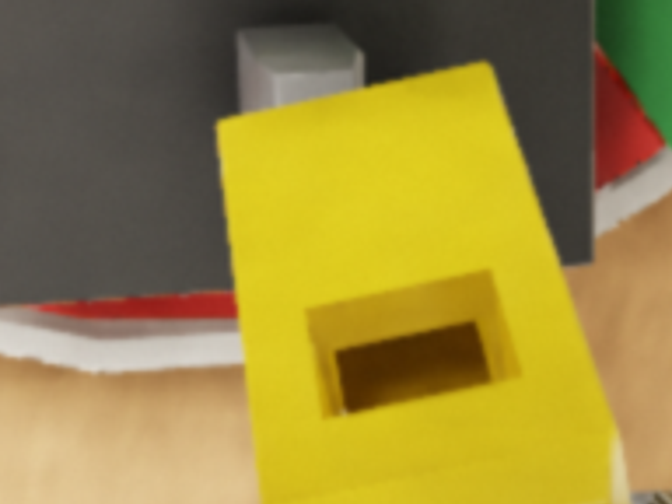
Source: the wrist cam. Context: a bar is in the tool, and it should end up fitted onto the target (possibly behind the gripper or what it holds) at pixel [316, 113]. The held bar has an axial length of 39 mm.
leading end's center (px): [377, 210]
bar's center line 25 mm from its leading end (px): [436, 470]
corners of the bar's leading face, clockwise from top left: [214, 118], [489, 58], [532, 298], [271, 354]
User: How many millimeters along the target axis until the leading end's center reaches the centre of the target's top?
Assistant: Hard to tell when looking along the axis: about 20 to 37 mm. A look from the side would settle it.
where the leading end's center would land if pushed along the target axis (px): [312, 120]
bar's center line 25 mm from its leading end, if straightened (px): [475, 347]
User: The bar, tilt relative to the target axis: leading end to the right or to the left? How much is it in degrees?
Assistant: right, 3 degrees
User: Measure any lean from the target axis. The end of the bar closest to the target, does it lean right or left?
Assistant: It leans right.
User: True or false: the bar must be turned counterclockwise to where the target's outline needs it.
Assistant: False
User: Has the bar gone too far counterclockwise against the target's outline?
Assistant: Yes
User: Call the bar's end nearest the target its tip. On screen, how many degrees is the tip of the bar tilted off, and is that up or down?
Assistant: 13°, up
